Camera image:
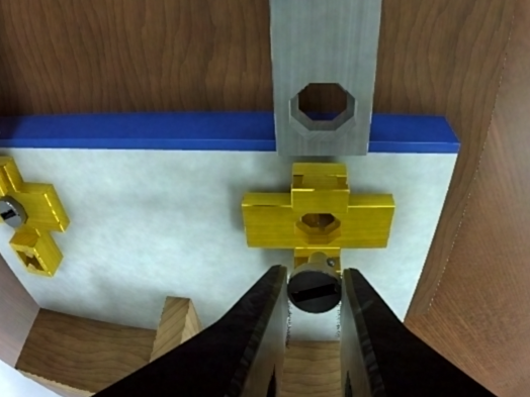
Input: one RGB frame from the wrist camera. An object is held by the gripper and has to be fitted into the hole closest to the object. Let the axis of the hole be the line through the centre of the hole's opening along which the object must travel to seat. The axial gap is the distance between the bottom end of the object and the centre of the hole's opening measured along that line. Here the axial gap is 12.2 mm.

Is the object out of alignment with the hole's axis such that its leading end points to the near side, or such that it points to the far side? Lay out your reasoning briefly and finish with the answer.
Leading end at (319, 257)
10 mm back along its center line: (316, 275)
If it were straight, that would be at (319, 284)
The difference has a component of 6.9 px to the near side
At about 2.09 px/mm, that's 6.9 / 2.09 = 3.3 mm
Its rear end leans asin(3.3 / 10) = 19° that way, so its leading end points to the far side
Answer: Far side

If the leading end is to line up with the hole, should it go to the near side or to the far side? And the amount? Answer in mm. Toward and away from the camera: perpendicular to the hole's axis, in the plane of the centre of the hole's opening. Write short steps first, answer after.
Leading end at (319, 257), hole at (318, 229)
Gap along the axis ≈ 12.2 mm
Pushed straight in, it lands at (318, 228)
Its miss has a component of 0.2 px to the near side
Scale that way ≈ 2.14 px/mm
Offset = 0.2 / 2.14 = 0.1 mm
Answer: 0.1 mm to the far side

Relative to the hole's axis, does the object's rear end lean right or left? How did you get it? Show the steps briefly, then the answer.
Leading end at (319, 257)
10 mm back along its center line: (316, 275)
If it were straight, that would be at (319, 284)
The difference has a component of 2.9 px left
At about 3.59 px/mm, that's 2.9 / 3.59 = 0.8 mm
Its rear end leans asin(0.8 / 10) = 5° that way, so its leading end points right
Answer: Left

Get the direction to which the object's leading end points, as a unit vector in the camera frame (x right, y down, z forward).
[0.05, -0.25, 0.97]

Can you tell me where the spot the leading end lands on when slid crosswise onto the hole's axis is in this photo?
(318, 257)
